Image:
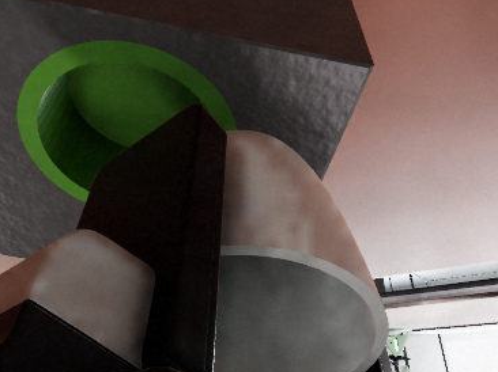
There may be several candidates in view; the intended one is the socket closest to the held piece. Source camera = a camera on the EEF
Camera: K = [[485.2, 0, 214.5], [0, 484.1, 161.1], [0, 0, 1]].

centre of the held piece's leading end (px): (239, 181)
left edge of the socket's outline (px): (37, 123)
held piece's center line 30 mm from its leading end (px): (240, 306)
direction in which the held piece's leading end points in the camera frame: [0.04, -0.63, 0.78]
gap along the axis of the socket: 12.3 mm
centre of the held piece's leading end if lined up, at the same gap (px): (116, 177)
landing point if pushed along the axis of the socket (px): (241, 144)
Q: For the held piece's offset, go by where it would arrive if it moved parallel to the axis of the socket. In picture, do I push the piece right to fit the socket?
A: No
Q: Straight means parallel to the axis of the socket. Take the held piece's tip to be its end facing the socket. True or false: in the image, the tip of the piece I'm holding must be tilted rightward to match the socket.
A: True
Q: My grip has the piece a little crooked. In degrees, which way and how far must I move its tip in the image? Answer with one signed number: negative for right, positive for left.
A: -2°
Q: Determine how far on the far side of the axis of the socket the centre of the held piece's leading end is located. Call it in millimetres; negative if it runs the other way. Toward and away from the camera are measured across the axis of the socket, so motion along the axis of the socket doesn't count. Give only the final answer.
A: -5.5
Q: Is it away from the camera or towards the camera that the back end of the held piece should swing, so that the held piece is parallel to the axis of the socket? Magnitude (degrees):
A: away, 2°
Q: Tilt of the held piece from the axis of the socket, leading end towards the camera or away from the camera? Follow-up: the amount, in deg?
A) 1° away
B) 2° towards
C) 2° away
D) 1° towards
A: C
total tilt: 3°
